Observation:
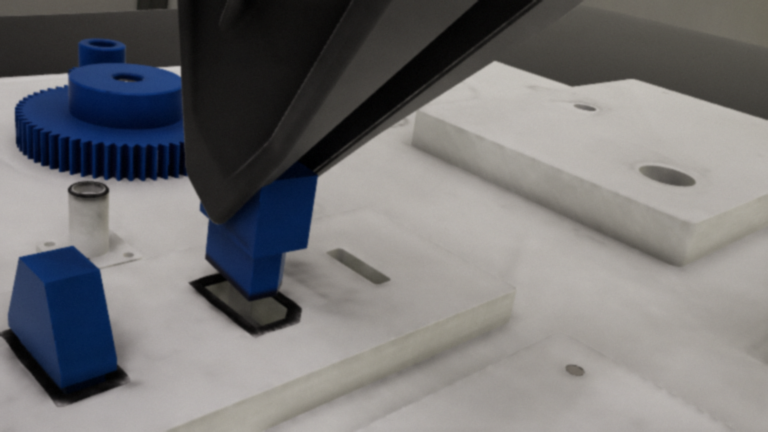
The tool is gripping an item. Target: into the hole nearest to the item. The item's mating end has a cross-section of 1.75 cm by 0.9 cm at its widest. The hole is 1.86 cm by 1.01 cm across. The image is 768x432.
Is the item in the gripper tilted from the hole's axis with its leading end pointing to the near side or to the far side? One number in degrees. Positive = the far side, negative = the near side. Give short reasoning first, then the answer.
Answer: Leading end at x=246, y=275
10 mm back along its center line: x=252, y=229
If it were straight, that would be at x=250, y=228
The difference has a component of 0.3 px to the near side
At about 2.25 px/mm, that's 0.3 / 2.25 = 0.1 mm
Its rear end leans asin(0.1 / 10) = 1° that way, so its leading end points to the far side
Answer: 1

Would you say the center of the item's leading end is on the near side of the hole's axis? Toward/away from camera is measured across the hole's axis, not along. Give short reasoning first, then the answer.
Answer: Leading end at x=246, y=275, hole at x=249, y=298
Gap along the axis ≈ 4.1 mm
Pushed straight in, it lands at x=245, y=293
Its miss has a component of 5.3 px to the far side
Scale that way ≈ 2.57 px/mm
Offset = 5.3 / 2.57 = 2.1 mm
Answer: no

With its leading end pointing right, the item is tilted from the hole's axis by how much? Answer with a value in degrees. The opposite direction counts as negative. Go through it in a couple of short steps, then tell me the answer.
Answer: Leading end at x=246, y=275
10 mm back along its center line: x=252, y=229
If it were straight, that would be at x=250, y=228
The difference has a component of 1.7 px right
At about 5.34 px/mm, that's 1.7 / 5.34 = 0.3 mm
Its rear end leans asin(0.3 / 10) = 2° that way, so its leading end points left
Answer: -2

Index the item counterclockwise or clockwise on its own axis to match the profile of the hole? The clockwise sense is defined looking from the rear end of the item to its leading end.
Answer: counterclockwise

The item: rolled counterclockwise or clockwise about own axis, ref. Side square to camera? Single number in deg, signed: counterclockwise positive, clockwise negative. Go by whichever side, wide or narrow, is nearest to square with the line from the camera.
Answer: 33
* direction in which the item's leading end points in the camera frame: [-0.17, 0.90, 0.40]
